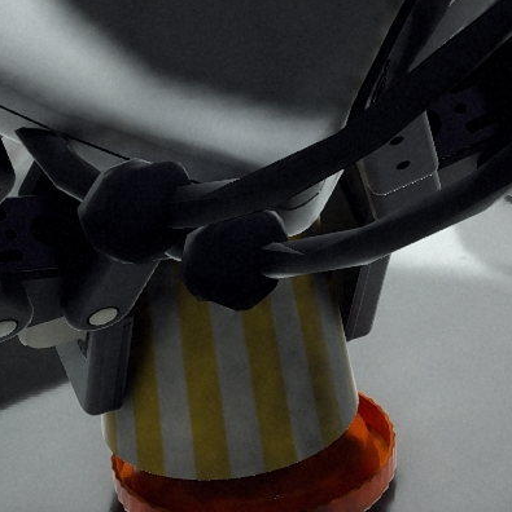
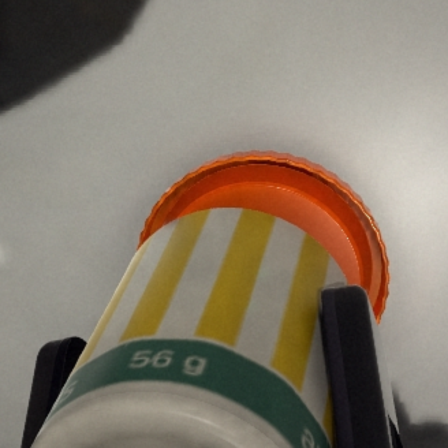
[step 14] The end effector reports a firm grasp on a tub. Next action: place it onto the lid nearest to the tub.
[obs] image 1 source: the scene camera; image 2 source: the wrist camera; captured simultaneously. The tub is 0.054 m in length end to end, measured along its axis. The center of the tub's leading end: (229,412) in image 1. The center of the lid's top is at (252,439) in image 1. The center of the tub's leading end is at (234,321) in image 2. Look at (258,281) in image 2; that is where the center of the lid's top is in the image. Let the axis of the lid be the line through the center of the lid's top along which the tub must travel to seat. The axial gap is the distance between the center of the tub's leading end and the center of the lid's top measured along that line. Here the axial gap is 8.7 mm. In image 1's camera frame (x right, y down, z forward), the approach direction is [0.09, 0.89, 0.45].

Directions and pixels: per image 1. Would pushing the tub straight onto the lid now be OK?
Not yet. Move the tub 4 mm right and 5 mm to the far side. Then guide it straight on.
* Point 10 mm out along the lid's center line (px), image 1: (247,391)
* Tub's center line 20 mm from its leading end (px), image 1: (216,315)
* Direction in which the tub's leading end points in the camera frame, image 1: [0.12, 0.89, 0.44]
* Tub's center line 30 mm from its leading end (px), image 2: (203,415)
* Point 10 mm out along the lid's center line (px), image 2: (253,304)
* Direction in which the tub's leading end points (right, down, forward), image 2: [0.18, -0.30, 0.94]
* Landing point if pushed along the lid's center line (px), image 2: (240,300)
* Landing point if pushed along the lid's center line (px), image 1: (234,454)
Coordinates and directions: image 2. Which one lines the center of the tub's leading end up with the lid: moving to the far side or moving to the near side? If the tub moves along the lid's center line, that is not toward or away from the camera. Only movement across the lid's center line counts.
Near side
